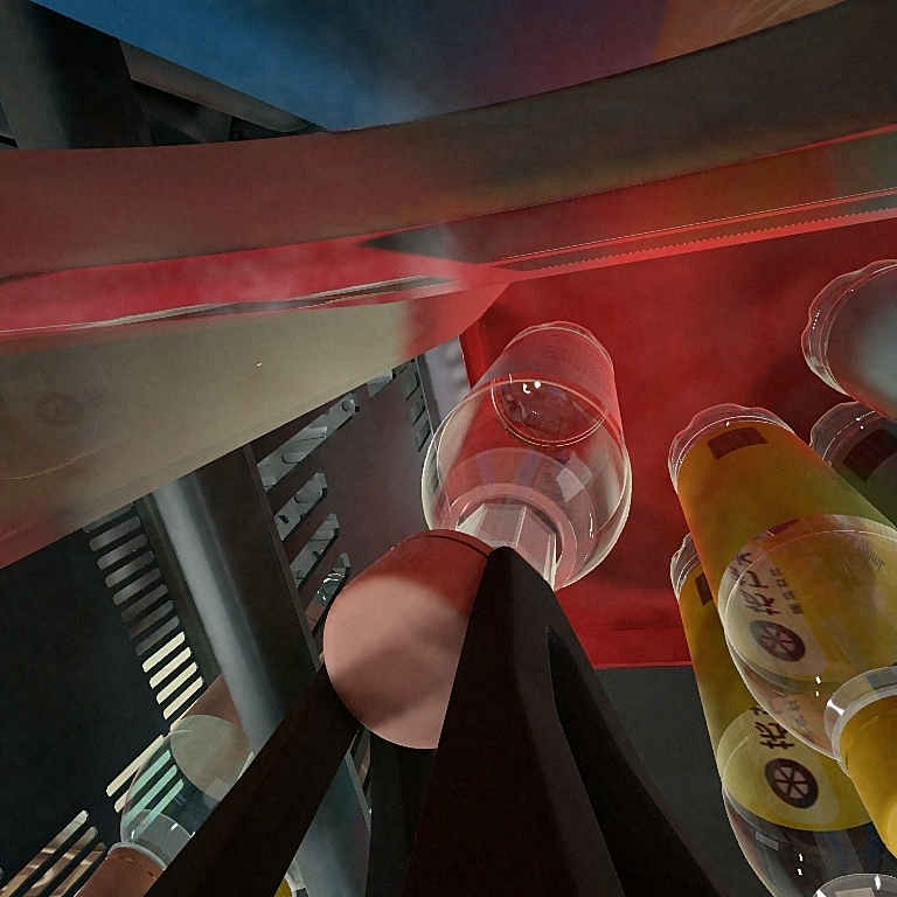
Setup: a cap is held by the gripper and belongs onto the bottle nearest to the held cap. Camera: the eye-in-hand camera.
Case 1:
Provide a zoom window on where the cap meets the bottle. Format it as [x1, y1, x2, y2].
[330, 410, 680, 760]
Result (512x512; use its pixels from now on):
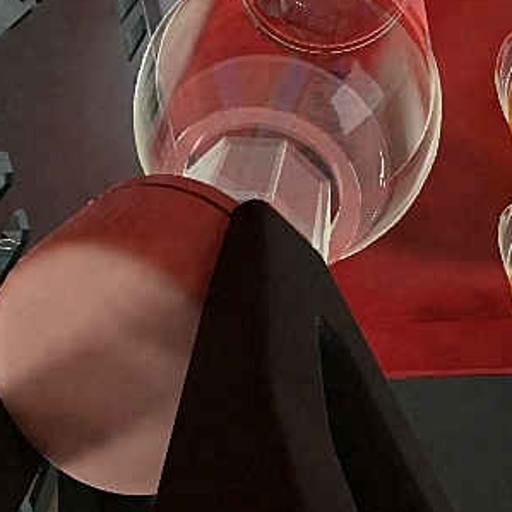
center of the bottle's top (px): [239, 263]
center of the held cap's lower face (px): [173, 288]
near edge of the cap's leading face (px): [209, 184]
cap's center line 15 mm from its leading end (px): [125, 347]
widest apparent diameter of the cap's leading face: 242 px
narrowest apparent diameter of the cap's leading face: 205 px
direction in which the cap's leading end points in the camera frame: [0.34, -0.17, 0.92]
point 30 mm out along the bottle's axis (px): [194, 421]
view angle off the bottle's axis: 34°
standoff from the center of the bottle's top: 12.5 mm
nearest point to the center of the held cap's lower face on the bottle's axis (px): [223, 319]
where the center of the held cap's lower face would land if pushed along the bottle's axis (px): [194, 236]
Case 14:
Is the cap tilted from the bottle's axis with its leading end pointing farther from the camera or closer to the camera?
farther
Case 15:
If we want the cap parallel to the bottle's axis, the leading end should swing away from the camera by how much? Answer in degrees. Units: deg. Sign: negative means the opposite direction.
-7
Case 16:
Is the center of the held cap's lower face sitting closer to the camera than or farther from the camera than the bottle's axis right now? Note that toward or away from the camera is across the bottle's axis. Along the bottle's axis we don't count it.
closer
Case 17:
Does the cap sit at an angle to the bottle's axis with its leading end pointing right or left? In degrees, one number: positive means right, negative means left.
9
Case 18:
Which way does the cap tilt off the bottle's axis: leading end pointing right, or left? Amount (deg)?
9° right
